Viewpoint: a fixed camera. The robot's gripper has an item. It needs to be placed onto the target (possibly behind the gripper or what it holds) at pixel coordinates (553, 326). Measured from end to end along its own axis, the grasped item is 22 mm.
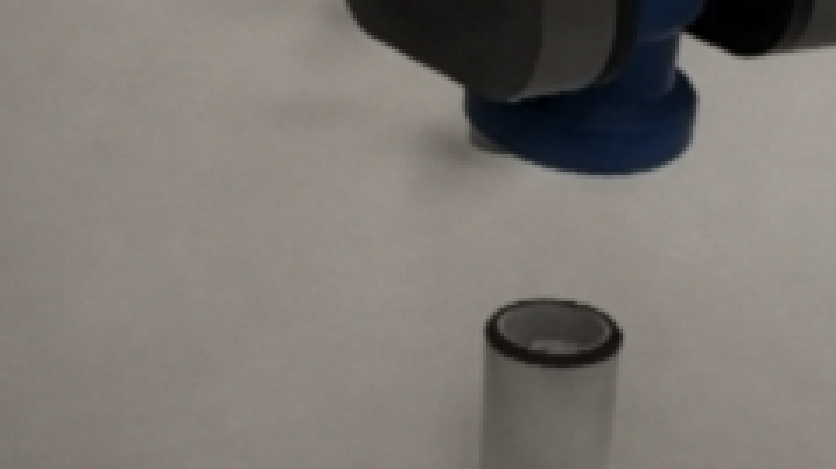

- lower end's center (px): (576, 125)
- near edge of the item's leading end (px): (573, 176)
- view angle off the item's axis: 66.2°
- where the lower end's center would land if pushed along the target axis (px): (564, 300)
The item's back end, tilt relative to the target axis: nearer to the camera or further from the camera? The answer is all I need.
nearer
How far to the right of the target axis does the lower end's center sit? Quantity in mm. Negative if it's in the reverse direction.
0.6
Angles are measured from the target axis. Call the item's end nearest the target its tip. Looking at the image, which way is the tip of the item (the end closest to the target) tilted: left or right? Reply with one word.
left
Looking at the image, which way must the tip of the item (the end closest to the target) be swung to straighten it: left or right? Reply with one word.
right
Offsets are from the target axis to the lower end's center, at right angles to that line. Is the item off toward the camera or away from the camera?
away from the camera
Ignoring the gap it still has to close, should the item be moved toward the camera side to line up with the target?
Yes
